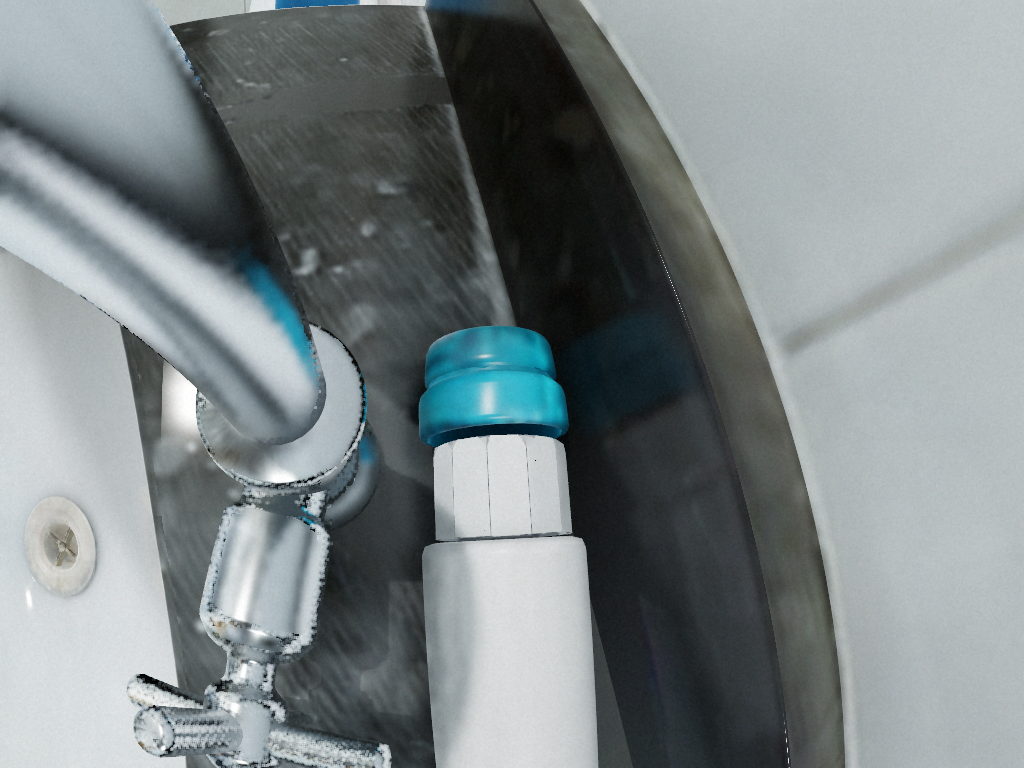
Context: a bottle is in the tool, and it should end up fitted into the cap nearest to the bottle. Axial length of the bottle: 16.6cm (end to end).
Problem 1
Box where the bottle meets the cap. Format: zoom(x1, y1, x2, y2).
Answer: zoom(240, 238, 770, 768)
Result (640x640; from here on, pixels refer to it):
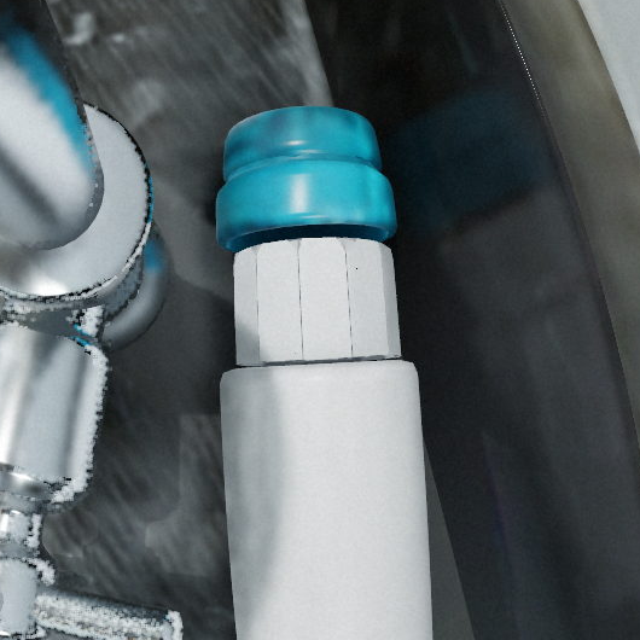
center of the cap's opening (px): (307, 241)
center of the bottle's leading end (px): (312, 256)
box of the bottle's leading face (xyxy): [233, 236, 391, 271]
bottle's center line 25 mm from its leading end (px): (318, 375)
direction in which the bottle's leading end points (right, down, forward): [-0.06, -0.94, 0.35]
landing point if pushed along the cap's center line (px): (310, 239)
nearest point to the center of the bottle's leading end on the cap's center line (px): (308, 258)
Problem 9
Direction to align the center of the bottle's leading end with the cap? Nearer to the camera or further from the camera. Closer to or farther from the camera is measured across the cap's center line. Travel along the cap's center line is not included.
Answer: further
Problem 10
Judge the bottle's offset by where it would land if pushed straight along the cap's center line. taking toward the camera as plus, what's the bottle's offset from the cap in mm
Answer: +2.6 mm
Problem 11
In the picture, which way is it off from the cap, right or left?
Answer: right
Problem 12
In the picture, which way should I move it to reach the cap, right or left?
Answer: left
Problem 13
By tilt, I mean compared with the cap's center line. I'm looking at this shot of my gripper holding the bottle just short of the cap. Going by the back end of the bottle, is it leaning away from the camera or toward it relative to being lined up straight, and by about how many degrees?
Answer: Toward the camera, 3°
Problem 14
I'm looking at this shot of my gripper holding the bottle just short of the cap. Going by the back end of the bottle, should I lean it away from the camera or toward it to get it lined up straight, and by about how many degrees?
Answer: Away from the camera, 3°
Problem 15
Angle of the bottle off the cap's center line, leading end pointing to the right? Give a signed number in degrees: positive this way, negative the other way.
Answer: 1
